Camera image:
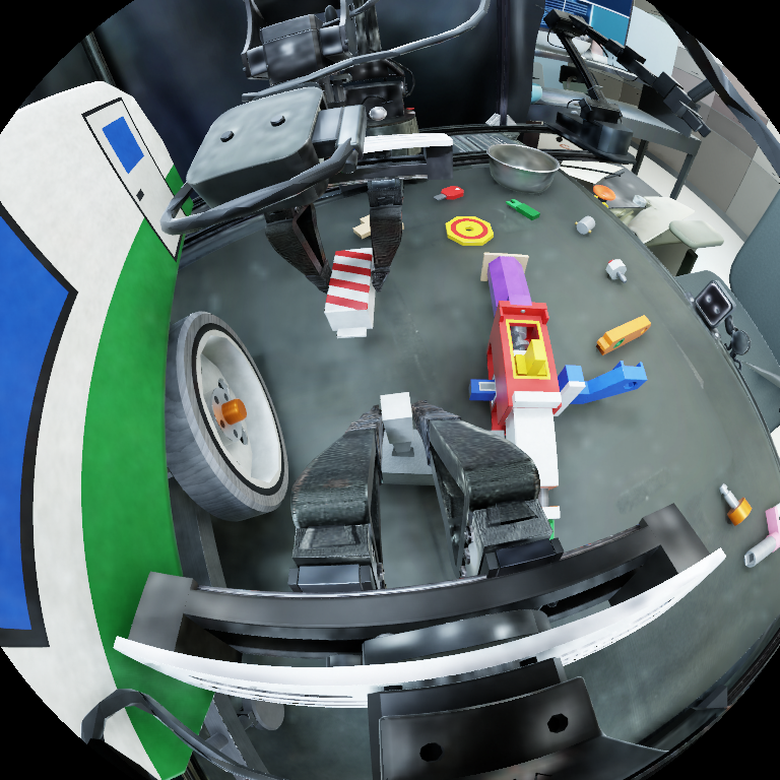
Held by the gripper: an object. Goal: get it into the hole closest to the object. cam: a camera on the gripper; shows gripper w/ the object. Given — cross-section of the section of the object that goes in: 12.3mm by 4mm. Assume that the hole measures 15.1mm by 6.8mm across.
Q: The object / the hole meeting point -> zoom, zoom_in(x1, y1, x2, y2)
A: zoom_in(360, 390, 470, 500)
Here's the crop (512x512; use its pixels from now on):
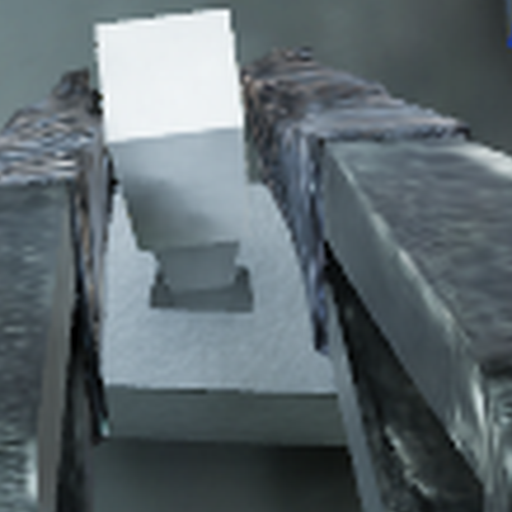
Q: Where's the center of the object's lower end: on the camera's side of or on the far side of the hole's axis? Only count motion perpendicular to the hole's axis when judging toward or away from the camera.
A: camera's side
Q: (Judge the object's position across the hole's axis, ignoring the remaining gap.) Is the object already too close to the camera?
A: Yes
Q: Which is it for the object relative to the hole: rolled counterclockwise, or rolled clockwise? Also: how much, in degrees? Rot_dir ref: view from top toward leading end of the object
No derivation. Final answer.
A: 10 degrees counterclockwise
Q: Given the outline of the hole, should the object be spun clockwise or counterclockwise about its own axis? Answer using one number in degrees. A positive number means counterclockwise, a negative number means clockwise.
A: -10
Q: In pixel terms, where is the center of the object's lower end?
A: [201, 275]
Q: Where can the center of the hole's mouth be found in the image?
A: [201, 288]
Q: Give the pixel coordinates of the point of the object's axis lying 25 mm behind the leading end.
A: [191, 215]
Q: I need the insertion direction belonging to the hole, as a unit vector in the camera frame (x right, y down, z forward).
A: [0.11, 0.44, 0.89]
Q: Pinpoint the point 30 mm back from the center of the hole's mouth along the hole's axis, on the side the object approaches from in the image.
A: [185, 224]
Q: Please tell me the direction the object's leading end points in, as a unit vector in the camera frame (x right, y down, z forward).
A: [0.08, 0.45, 0.89]
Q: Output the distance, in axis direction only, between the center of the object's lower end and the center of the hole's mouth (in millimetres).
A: 12.9
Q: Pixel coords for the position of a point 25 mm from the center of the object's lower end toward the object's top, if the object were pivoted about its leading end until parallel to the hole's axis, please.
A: [186, 217]
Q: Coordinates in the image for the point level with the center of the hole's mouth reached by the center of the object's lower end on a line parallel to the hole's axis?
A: [207, 299]
